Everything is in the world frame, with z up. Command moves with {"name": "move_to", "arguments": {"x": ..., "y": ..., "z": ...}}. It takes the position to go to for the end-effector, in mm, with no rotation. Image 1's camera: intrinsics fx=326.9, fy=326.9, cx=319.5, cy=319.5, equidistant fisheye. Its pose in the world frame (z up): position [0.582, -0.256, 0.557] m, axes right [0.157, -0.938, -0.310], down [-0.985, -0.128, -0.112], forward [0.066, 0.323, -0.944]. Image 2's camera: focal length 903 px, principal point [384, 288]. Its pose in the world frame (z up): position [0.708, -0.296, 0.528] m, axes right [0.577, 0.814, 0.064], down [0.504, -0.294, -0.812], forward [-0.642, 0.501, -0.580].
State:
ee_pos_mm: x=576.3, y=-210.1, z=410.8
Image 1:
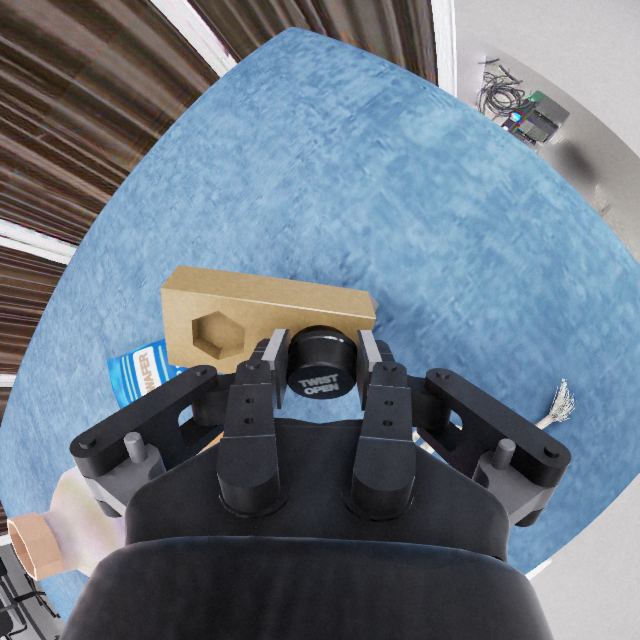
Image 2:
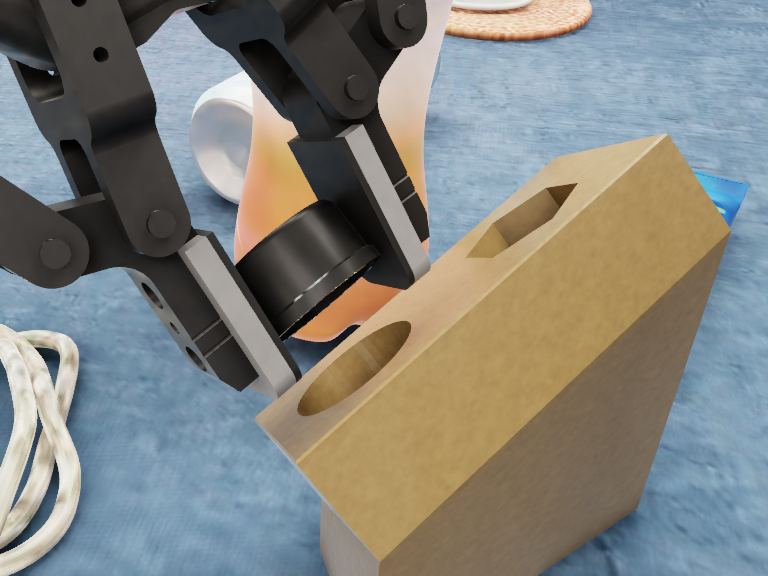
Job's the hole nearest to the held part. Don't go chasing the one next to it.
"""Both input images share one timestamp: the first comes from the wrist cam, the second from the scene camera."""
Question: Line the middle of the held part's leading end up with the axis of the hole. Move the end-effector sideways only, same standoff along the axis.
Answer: {"name": "move_to", "arguments": {"x": 565.4, "y": -208.2, "z": 402.7}}
